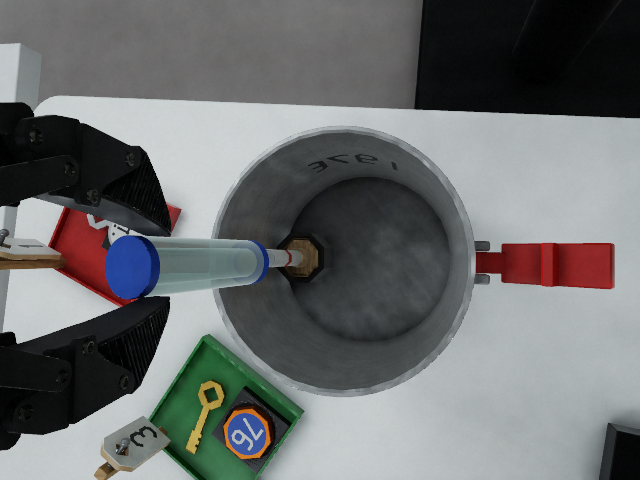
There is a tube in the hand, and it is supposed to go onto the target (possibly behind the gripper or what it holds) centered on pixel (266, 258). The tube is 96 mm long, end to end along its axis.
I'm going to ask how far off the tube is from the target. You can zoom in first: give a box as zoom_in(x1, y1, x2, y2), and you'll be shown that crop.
zoom_in(190, 210, 290, 310)
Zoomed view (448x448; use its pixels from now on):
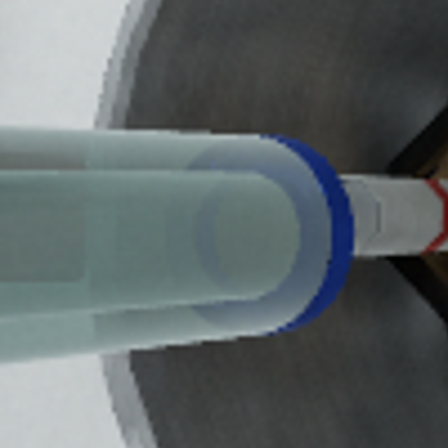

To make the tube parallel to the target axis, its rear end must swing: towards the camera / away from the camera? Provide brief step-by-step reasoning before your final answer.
Leading end at [270, 233]
50 mm back along its center line: [35, 243]
If it were straight, that would be at [107, 239]
The difference has a component of 76.4 px away from the camera
At about 7.78 px/mm, that's 76.4 / 7.78 = 9.8 mm
Its rear end leans asin(9.8 / 50) = 11° that way, so its leading end points towards the camera
=> towards

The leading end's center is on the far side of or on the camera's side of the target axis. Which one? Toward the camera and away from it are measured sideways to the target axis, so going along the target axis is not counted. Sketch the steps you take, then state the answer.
Leading end at [270, 233], target at [343, 216]
Gap along the axis ≈ 14.2 mm
Pushed straight on, it lands at [306, 232]
Its miss has a component of 37.1 px away from the camera
Scale that way ≈ 6.36 px/mm
Offset = 37.1 / 6.36 = 5.8 mm
=> far side
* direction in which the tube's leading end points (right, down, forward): [0.41, 0.02, 0.91]
